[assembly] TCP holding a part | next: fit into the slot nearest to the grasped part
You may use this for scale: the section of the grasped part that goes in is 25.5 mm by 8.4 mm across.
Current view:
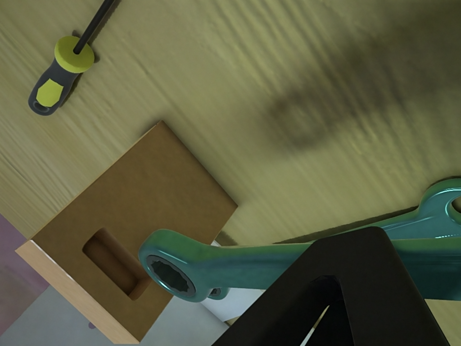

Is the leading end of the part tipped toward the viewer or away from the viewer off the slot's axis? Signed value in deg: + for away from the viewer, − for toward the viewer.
-2
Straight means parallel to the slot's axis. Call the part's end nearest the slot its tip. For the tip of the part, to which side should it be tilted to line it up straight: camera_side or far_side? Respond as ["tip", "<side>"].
["tip", "far_side"]
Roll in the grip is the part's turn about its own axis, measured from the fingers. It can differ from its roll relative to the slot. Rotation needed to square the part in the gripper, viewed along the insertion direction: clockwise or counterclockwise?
Clockwise
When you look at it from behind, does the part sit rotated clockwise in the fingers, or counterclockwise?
counterclockwise
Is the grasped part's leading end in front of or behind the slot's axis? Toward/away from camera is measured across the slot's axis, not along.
In front
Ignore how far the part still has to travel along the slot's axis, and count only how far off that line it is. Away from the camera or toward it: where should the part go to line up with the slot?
Away from it
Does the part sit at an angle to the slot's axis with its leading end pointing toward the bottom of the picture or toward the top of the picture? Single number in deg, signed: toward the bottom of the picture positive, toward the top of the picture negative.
-9
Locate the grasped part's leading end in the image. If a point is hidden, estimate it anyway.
x=155, y=266
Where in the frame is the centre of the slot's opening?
x=118, y=263
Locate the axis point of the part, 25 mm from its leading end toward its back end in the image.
x=202, y=266
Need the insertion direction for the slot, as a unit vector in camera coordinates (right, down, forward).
[-0.60, 0.29, 0.75]
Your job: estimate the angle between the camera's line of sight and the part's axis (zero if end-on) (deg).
31°
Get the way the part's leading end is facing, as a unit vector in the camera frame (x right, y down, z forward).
[-0.65, 0.15, 0.74]
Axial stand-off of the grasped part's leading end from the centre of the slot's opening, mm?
33.9 mm
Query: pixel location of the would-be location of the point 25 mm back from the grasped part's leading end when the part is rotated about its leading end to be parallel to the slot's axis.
x=196, y=254
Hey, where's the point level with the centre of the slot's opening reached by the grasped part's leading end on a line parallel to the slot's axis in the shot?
x=114, y=277
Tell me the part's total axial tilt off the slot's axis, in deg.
9°
